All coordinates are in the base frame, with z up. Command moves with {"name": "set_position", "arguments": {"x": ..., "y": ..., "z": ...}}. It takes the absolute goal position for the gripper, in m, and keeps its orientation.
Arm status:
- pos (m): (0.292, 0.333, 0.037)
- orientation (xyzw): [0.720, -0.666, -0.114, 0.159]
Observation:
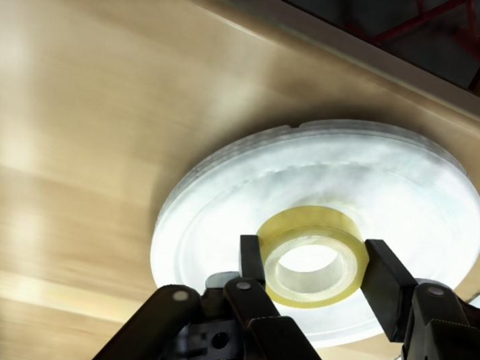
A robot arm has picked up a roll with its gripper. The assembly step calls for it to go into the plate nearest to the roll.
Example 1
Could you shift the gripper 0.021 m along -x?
{"name": "set_position", "arguments": {"x": 0.271, "y": 0.333, "z": 0.037}}

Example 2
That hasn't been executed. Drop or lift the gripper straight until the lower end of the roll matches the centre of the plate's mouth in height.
{"name": "set_position", "arguments": {"x": 0.292, "y": 0.333, "z": 0.029}}
